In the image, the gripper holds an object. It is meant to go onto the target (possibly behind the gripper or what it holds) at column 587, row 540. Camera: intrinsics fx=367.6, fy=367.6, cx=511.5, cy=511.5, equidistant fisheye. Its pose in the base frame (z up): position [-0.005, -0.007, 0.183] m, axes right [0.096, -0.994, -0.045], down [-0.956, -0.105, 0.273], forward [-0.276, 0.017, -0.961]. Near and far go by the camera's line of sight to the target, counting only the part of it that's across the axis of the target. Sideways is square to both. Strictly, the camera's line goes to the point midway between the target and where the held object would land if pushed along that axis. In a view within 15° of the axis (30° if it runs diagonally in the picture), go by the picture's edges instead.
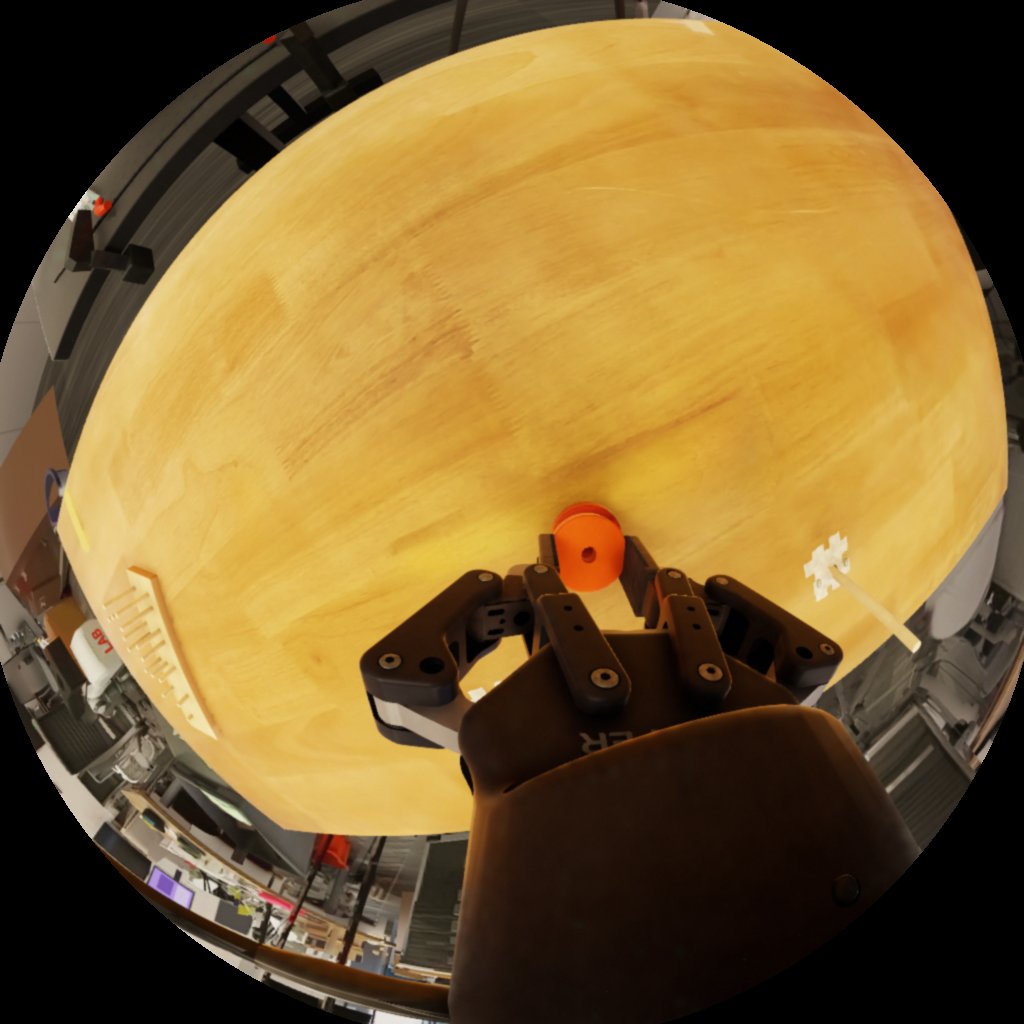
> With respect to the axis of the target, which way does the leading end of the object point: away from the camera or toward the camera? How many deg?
Away, 9°

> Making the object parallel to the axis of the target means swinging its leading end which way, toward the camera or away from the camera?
Toward

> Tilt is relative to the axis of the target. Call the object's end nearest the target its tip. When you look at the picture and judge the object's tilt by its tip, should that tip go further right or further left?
The tip should go further right.

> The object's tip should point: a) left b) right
b

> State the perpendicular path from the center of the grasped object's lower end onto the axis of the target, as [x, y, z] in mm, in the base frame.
[1.4, -2.4, 0.0]

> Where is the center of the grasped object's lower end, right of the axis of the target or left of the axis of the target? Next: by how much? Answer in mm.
Left, 2.8 mm

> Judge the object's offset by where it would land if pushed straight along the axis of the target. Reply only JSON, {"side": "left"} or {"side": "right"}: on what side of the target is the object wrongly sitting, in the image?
{"side": "left"}

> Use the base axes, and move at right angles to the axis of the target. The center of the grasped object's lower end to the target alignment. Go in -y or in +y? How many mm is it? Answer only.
-y, 2.4 mm

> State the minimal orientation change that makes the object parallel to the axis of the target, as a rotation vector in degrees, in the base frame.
[0, -11, 0]

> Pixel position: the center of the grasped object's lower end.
(585, 550)

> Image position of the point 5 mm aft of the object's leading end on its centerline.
(587, 552)

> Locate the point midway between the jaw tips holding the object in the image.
(586, 552)

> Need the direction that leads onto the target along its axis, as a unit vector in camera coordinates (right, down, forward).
[0.05, -0.27, 0.96]

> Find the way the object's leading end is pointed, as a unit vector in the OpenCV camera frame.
[0.03, -0.09, 1.00]

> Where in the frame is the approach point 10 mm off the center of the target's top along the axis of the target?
(590, 547)

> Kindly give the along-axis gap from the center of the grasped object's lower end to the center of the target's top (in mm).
11.0 mm

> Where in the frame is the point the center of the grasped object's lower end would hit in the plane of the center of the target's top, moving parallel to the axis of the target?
(582, 542)

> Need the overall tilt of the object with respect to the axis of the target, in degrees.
11°
